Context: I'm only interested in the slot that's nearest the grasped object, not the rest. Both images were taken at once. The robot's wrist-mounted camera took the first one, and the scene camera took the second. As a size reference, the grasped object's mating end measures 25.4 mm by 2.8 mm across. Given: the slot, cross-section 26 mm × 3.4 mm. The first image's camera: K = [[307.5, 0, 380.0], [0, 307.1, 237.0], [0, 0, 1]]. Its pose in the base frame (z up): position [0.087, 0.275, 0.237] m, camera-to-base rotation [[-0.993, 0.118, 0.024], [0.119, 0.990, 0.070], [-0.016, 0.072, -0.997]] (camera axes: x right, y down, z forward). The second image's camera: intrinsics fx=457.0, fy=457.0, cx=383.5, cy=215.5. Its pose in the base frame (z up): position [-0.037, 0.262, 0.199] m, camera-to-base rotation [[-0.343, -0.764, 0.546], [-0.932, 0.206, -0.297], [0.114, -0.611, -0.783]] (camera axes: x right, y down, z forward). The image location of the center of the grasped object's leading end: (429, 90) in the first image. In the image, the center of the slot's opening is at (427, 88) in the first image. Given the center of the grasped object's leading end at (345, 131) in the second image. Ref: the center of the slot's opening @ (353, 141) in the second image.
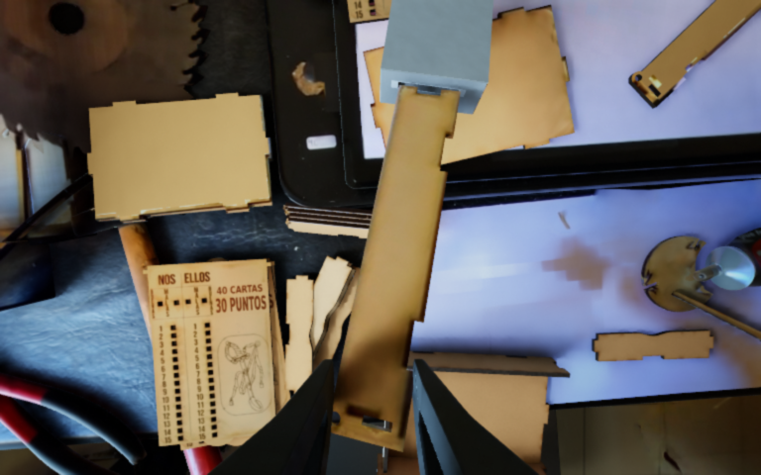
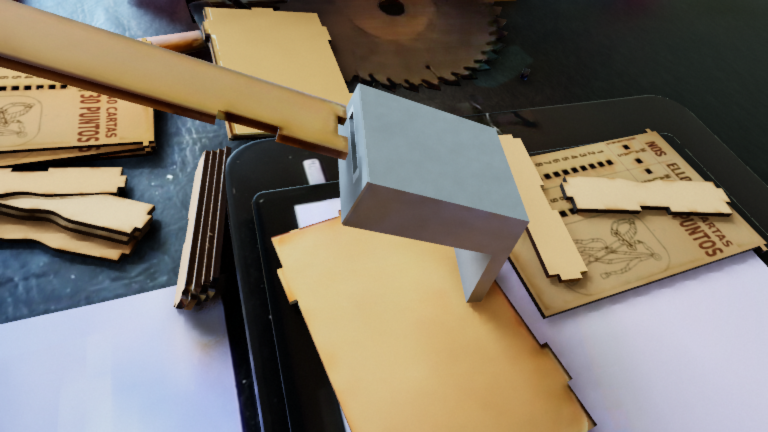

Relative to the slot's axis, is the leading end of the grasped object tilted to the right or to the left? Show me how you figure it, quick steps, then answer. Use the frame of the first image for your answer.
Leading end at (429, 90)
50 mm back along its center line: (408, 202)
If it were straight, that would be at (416, 201)
The difference has a component of 7.7 px to the left
At about 2.65 px/mm, that's 7.7 / 2.65 = 2.9 mm
Its tail end leans asin(2.9 / 50) = 3° that way, so its leading end points to the right
Final answer: Right
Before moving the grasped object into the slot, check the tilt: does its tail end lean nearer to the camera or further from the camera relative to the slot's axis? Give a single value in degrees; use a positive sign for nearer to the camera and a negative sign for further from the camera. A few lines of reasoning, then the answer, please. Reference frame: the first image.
If it were straight, the grasped object would be seen about 49° from end-on
It's seen about 51° from end-on
Its tail end leans 51 - 49 = 2° further from the camera, so its leading end points nearer to the camera
Final answer: -2
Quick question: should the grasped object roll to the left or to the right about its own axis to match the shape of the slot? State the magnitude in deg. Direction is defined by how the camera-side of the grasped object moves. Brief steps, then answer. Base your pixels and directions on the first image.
Across its leading end, its midline runs from (399, 87) to (460, 93)
Matched to the slot, that would run from (399, 85) to (459, 95)
So it's rolled about 6° to the left
Final answer: 6° right
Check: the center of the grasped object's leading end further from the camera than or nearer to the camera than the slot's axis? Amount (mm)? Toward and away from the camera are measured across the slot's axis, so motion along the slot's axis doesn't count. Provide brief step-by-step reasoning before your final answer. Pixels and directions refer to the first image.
The first image: leading end at (429, 90), slot at (427, 88)
The second image: leading end at (345, 131), slot at (353, 141)
Let g be the gap along the axis, d the offset away from the first image's camera, and s the offset to the right in the first image
s ≈ 0.7 mm
In the first image it looks 0.6 mm out along the axis: 0.76 g + 0.66 d = 0.6
In the second image it looks -2.4 mm across the axis (down is positive): 0.82 d + 0.57 s = -2.4
Solving: g = 3.8 mm, d = -3.4 mm
Final answer: 3.4 mm nearer
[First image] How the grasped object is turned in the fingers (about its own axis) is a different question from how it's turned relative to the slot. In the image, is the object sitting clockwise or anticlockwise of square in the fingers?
anticlockwise
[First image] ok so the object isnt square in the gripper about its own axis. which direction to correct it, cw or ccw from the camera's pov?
cw
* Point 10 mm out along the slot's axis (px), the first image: (425, 108)
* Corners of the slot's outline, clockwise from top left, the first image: (398, 81), (459, 89), (457, 95), (397, 87)
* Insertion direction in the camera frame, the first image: [0.14, -0.96, 0.25]
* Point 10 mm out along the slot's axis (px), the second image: (322, 133)
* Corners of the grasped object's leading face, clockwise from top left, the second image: (346, 105), (348, 153), (345, 160), (343, 112)
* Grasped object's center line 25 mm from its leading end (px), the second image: (263, 106)
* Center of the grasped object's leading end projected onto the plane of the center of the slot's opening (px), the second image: (357, 134)
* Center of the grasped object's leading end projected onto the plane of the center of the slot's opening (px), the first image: (430, 82)
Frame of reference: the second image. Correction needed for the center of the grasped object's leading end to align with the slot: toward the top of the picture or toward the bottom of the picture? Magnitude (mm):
2.4 mm down
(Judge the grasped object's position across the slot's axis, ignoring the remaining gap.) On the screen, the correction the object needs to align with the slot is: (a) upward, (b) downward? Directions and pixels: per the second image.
(b) downward
